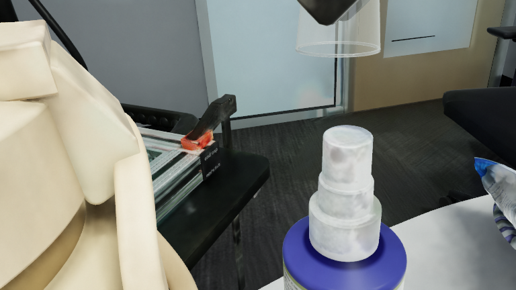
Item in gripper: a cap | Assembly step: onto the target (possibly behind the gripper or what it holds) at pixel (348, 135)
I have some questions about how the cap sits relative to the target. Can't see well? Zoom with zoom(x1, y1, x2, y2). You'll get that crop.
zoom(220, 0, 440, 220)
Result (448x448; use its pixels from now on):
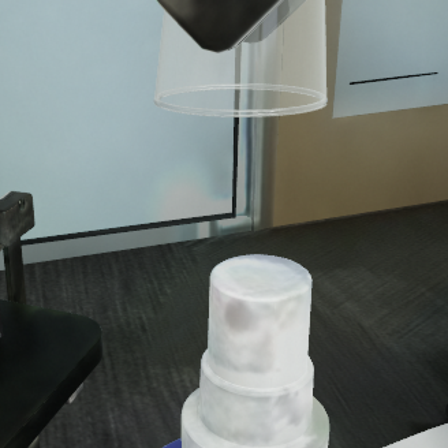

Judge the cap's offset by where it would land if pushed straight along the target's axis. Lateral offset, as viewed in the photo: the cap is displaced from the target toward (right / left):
Left

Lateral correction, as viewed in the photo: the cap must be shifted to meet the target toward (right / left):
Right

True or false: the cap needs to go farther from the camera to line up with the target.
False

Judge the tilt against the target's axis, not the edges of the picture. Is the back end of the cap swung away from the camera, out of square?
Yes

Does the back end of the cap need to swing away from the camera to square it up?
No

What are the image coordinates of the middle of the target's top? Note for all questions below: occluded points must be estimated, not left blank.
(261, 275)

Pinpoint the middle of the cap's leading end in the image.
(238, 101)

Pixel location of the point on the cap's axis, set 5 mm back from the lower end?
(240, 69)

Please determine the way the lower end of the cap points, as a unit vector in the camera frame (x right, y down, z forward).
[0.03, 0.92, 0.38]

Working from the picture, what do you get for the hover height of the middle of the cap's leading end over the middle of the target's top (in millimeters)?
29.6

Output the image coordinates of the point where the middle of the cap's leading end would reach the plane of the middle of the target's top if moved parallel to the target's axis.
(234, 266)

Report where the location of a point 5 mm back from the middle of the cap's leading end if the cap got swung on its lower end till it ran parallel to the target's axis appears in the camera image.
(239, 70)
